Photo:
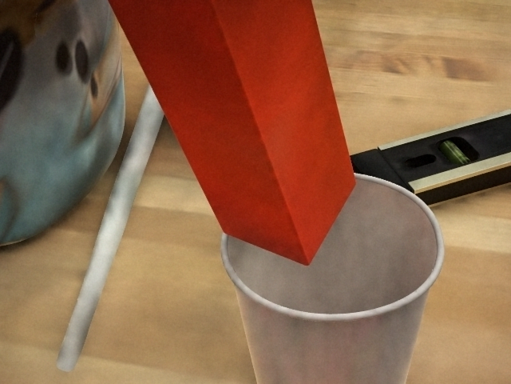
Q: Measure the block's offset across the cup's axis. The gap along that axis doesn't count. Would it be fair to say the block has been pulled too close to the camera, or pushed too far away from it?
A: pushed
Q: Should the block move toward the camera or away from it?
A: toward
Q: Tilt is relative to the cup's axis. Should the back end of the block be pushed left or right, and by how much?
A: Right, 9.8°
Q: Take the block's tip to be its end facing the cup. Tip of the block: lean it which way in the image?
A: Left
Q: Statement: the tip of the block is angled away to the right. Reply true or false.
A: true
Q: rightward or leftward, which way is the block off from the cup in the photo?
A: leftward
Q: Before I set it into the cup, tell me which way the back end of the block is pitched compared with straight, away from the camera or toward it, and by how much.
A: Toward the camera by 17.8°
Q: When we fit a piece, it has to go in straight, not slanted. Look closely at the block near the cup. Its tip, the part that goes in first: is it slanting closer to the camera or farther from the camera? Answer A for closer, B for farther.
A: B
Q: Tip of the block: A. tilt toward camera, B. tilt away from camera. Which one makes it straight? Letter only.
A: A
